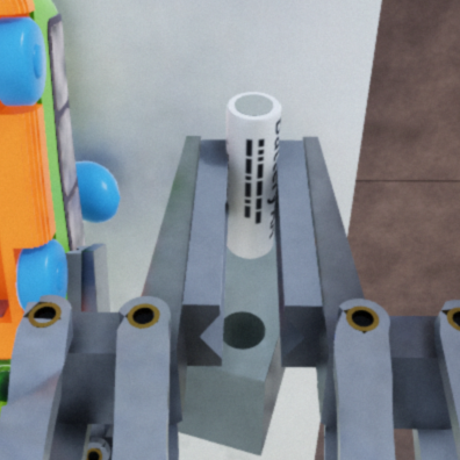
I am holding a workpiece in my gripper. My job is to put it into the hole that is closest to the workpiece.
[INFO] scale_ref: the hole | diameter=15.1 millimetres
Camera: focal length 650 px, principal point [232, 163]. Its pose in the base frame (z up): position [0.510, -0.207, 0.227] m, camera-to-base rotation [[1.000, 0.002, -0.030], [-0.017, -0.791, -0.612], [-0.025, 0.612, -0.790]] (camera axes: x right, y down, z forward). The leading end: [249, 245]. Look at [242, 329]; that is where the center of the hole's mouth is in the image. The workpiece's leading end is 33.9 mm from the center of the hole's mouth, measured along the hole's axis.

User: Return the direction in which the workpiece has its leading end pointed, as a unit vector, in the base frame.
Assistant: [-0.02, -1.00, 0.01]

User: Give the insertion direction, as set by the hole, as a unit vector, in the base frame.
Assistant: [-0.02, -1.00, 0.00]

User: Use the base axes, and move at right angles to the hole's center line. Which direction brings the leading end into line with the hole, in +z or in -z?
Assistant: +z

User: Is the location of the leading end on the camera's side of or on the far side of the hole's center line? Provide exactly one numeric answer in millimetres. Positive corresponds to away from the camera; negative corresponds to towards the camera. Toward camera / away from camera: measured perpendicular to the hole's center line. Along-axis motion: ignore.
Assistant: 4.8

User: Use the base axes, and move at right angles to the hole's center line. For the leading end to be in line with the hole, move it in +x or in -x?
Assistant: -x

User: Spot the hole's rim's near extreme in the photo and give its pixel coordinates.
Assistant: [241, 349]

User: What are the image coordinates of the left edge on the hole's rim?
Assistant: [219, 329]

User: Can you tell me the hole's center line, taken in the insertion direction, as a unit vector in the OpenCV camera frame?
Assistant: [0.00, 0.79, 0.61]

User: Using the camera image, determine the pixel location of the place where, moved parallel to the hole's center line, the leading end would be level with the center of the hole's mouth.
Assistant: [247, 318]
